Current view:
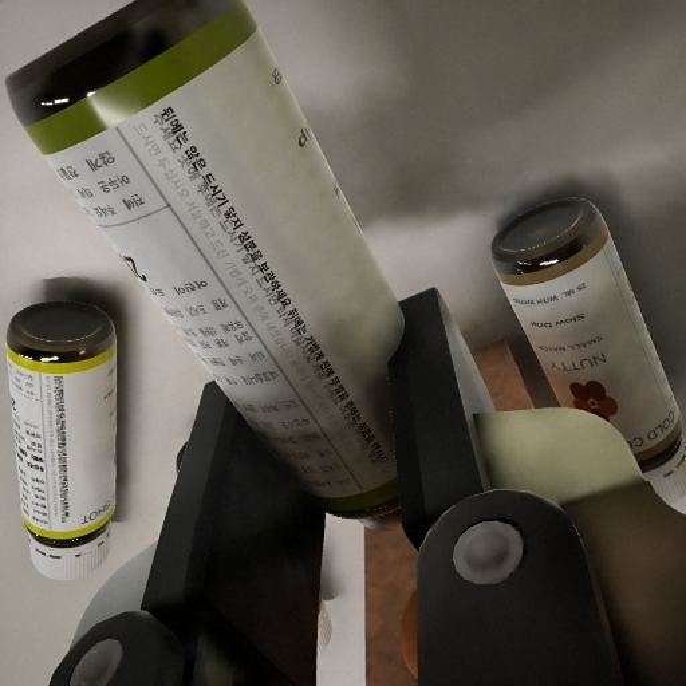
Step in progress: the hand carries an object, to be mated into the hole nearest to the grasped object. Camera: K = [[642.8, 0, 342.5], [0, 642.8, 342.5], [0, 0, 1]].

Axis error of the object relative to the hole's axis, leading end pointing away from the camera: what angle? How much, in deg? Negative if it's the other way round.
6.8
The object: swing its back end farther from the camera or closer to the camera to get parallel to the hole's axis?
farther
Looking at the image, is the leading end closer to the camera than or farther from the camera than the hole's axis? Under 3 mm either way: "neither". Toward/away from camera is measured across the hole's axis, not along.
farther
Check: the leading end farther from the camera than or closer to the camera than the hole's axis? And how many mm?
farther, 7.6 mm
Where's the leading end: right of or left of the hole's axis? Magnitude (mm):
left, 0.3 mm
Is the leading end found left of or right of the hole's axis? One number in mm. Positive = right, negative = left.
-0.3
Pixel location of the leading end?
[398, 484]
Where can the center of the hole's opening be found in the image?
[474, 618]
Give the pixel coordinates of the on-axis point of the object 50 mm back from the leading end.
[221, 201]
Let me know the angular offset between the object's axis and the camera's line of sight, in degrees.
44.8°
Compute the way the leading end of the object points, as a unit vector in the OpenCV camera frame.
[0.43, 0.73, 0.53]
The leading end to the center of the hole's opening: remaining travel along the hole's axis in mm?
23.5 mm
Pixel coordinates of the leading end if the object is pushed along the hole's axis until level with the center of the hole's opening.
[453, 584]
